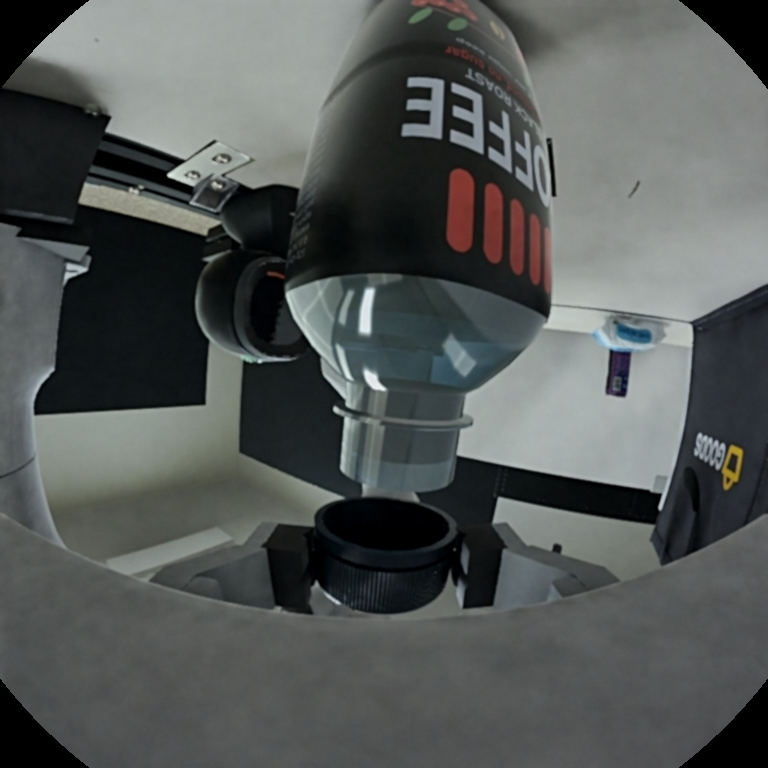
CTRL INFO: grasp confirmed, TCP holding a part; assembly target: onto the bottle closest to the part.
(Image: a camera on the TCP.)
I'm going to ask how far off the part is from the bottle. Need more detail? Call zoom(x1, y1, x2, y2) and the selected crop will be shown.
zoom(220, 410, 480, 670)
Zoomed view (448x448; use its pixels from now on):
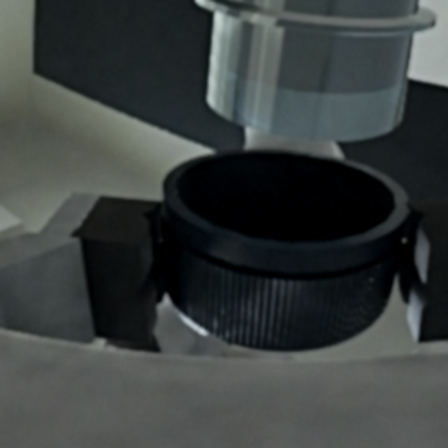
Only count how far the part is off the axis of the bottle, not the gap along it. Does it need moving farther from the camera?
Yes.
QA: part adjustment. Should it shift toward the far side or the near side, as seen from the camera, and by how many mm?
Far side, 9.6 mm
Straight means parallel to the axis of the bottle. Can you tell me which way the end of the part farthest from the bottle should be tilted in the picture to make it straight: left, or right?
Left
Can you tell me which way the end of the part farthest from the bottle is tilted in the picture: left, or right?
Right
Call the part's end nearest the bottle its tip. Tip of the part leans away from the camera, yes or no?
Yes
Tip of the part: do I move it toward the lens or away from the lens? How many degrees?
Toward the lens, 4°
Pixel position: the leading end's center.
[286, 189]
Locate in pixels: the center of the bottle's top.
[305, 103]
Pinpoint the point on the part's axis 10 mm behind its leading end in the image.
[281, 242]
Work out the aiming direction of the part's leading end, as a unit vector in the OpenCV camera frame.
[0.08, -1.00, -0.01]
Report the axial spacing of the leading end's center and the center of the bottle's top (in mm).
11.7
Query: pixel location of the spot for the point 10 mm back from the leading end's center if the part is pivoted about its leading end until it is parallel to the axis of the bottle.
[279, 240]
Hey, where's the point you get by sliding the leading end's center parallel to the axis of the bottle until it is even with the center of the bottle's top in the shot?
[294, 122]
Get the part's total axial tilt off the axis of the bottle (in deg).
4
